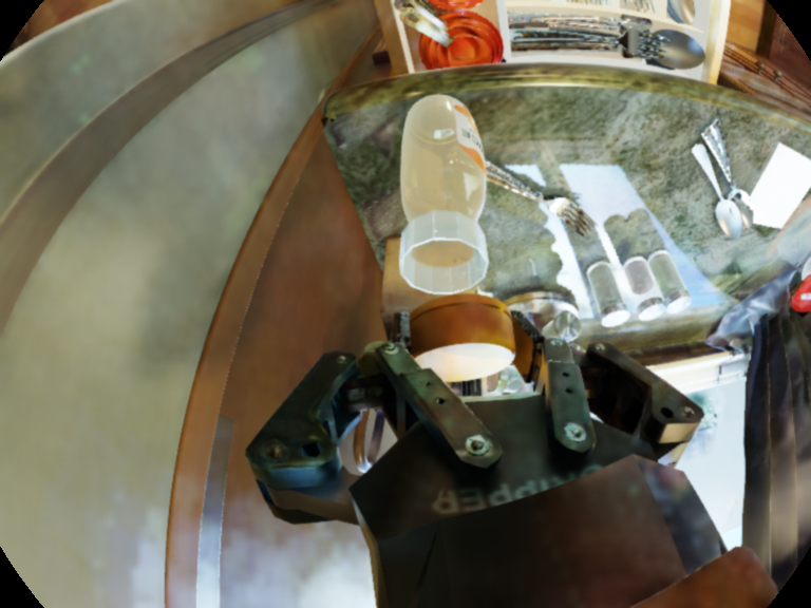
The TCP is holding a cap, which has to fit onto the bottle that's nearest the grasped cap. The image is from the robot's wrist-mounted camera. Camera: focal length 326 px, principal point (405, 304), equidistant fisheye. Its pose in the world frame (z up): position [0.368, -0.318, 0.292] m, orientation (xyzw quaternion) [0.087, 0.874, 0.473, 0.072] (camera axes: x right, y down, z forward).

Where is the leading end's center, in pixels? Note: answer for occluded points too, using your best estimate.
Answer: (458, 322)

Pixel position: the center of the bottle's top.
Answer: (443, 269)

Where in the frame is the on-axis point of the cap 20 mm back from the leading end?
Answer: (461, 358)

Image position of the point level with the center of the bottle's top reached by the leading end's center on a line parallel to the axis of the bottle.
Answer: (456, 280)

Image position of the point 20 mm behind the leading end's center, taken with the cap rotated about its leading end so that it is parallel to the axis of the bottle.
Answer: (459, 358)

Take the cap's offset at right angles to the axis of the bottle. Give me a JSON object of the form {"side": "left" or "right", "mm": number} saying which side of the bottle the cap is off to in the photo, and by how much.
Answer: {"side": "right", "mm": 7}

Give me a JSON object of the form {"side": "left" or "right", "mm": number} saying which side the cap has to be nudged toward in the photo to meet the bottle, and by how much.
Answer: {"side": "left", "mm": 7}

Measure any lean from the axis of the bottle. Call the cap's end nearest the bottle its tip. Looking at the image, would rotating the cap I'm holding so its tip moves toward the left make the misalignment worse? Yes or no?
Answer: Yes

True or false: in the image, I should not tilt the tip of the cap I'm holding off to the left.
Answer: True

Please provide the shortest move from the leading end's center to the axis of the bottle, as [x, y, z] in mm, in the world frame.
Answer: [5.7, -10.7, 0.0]

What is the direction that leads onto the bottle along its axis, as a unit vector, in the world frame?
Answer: [0.00, 0.00, -1.00]

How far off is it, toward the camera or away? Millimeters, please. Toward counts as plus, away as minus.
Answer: -10 mm

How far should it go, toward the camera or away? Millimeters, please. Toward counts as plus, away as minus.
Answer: +10 mm

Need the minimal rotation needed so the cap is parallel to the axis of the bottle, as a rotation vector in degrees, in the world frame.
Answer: [1, 3, 0]
